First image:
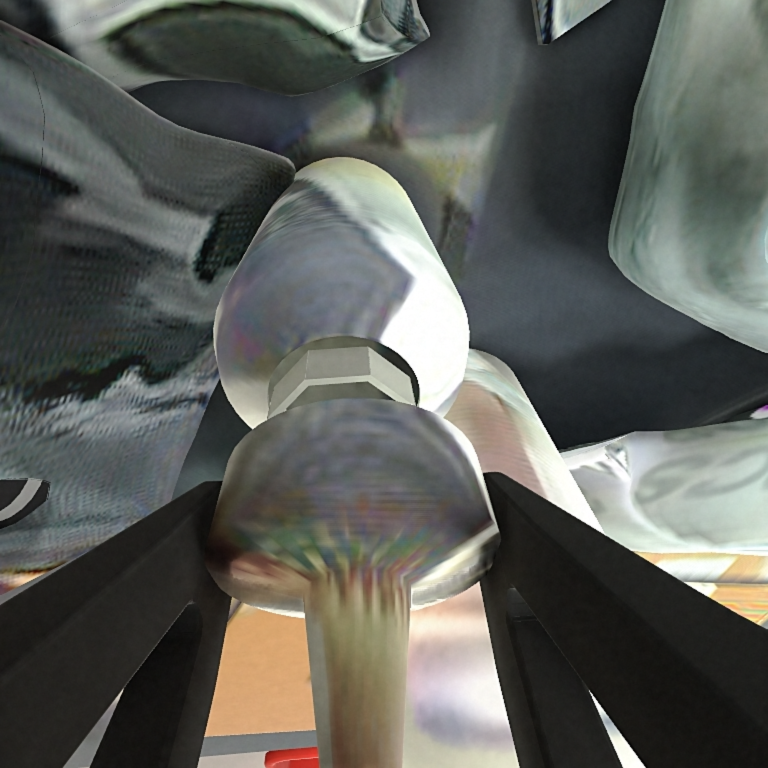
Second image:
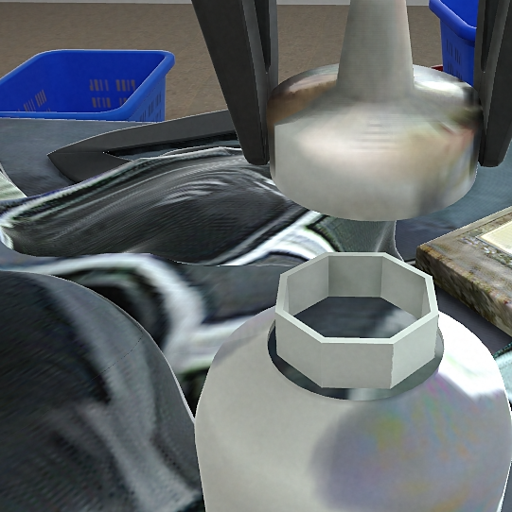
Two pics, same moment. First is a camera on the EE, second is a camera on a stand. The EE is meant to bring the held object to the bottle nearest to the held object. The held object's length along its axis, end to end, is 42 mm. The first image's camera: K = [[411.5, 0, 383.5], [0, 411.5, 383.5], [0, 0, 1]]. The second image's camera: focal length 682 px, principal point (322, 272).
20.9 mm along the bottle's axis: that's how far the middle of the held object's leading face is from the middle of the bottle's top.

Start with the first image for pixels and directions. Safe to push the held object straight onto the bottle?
Not yet. Swing the held object's tail end 5 degrees towards the camera, pivoting on its leading end. Move the held object 1.8 mm left and 10.0 mm away from the camera. Then slide it straight on.
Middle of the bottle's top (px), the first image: (344, 435)
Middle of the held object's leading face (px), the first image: (355, 482)
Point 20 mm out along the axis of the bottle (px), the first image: (343, 518)
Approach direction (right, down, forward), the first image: [-0.07, -0.59, 0.80]
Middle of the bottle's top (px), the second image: (356, 292)
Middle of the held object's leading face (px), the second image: (372, 168)
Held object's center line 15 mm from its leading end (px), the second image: (374, 89)
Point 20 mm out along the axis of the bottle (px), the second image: (358, 196)
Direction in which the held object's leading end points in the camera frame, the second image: [0.01, 0.79, 0.62]
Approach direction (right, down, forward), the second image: [0.01, 0.84, 0.54]
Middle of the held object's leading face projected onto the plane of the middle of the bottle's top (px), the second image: (369, 264)
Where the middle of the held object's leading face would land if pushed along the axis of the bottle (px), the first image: (353, 396)
